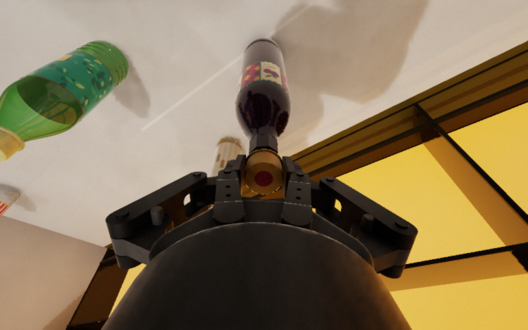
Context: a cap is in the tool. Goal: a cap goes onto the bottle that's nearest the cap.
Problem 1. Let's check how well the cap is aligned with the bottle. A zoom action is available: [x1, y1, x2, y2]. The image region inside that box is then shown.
[210, 120, 310, 220]
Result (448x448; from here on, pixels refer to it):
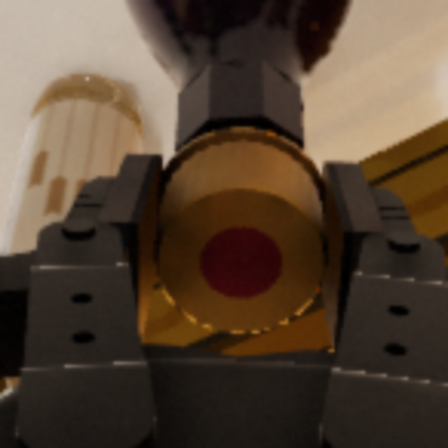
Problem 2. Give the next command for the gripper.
Swing the cap's rear end 20 deg to the far side, pivoting on its leading end. Move the cap 4 mm to the near side. Then push it straight on.
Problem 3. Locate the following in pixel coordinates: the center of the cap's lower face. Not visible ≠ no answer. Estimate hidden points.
(240, 208)
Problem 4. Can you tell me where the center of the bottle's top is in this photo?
(241, 165)
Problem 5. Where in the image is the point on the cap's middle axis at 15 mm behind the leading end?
(241, 248)
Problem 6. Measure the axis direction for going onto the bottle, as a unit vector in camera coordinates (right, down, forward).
[0.00, -0.72, 0.69]
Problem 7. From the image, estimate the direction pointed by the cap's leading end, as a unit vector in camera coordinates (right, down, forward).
[0.00, -0.45, 0.89]
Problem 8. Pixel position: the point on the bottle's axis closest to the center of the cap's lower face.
(241, 194)
